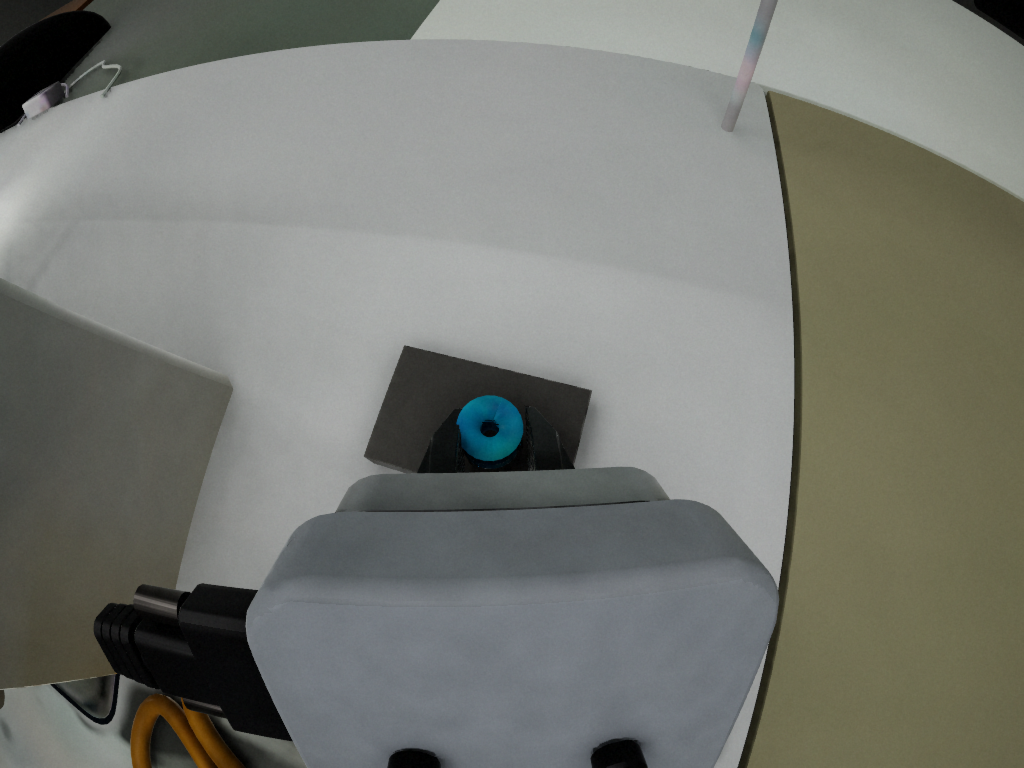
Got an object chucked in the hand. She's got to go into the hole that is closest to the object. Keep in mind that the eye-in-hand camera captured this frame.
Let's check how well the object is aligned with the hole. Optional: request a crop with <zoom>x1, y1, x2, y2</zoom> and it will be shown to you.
<zoom>410, 400, 530, 520</zoom>
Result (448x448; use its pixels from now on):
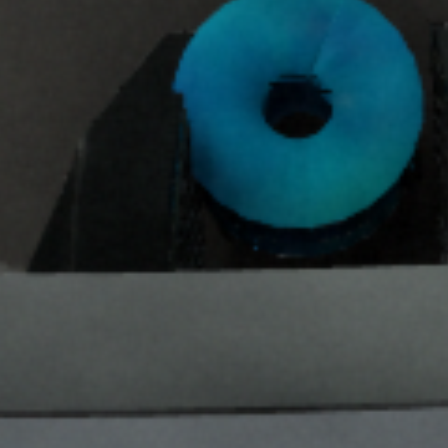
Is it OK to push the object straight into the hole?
No. Tilt the object's rear end 4 degrees left and 2 degrees up in the image, pivoting on its bottom. Then push it straight in.
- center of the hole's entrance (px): [311, 167]
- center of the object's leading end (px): [301, 144]
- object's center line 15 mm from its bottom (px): [297, 106]
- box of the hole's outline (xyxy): [200, 60, 423, 277]
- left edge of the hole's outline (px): [199, 168]
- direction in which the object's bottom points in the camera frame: [-0.02, 0.31, 0.95]
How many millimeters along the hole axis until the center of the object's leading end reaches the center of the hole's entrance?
Unclear when looking along the axis: roughly 5 to 24 mm. A look from the side would settle it.
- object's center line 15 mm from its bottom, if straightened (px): [284, 99]
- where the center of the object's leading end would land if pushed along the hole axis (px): [309, 168]
